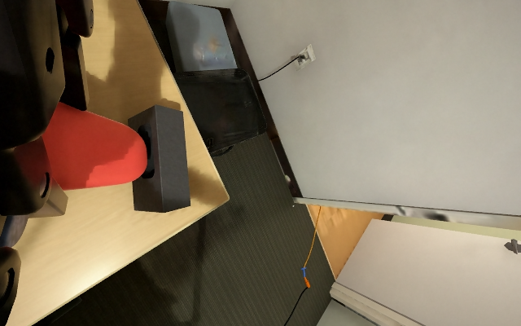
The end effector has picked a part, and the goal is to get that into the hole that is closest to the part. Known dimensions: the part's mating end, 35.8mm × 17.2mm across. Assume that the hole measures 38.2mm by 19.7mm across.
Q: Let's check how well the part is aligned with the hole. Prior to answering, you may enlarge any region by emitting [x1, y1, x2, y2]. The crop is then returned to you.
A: [0, 30, 200, 230]
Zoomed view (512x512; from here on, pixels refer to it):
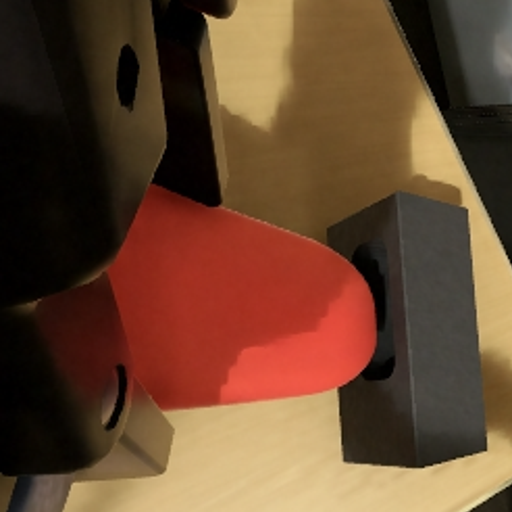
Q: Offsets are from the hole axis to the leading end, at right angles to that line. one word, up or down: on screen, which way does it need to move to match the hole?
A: up
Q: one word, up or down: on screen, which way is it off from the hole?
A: down
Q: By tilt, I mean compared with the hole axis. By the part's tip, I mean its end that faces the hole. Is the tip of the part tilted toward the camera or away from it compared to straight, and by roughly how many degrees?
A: Away from the camera, 19.5°
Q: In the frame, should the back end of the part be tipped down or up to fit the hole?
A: down
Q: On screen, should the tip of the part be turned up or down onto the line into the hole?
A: up
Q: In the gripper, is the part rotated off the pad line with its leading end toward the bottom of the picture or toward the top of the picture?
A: Up
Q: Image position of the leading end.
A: (355, 325)
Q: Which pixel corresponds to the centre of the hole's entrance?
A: (372, 310)
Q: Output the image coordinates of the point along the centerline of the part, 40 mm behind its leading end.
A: (155, 301)
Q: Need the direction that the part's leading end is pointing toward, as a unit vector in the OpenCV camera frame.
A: [0.20, 0.07, 0.98]
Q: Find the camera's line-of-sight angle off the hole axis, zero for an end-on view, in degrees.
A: 64.6 degrees
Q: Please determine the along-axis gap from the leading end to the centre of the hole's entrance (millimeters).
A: 5 mm
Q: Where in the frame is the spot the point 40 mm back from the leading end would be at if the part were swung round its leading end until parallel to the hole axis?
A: (116, 323)
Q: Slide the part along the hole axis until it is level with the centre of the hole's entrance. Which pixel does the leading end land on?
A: (374, 325)
